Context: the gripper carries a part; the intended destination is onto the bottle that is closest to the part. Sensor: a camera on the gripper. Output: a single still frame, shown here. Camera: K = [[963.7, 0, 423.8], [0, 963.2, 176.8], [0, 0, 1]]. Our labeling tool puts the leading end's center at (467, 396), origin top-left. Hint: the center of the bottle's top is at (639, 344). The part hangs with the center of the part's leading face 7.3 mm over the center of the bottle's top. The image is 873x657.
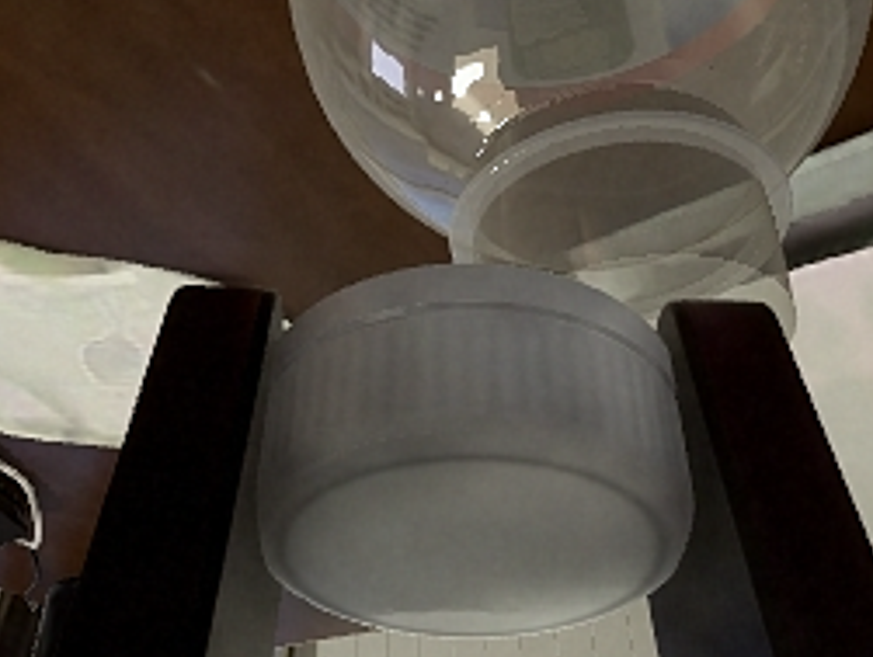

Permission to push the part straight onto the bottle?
No. Tilt the part's back end 6.4 deg farther from the camera, pivoting on its leading end. Move the part 13 mm right and 8 mm farther from the camera. Then push it straight on.
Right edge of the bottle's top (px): (798, 328)
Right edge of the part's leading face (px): (674, 378)
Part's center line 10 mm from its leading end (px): (470, 530)
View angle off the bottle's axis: 60.2 deg
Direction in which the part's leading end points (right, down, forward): [0.02, -0.68, 0.73]
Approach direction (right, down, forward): [-0.02, -0.76, 0.65]
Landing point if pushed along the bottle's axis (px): (463, 309)
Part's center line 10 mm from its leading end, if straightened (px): (475, 537)
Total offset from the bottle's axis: 15 mm
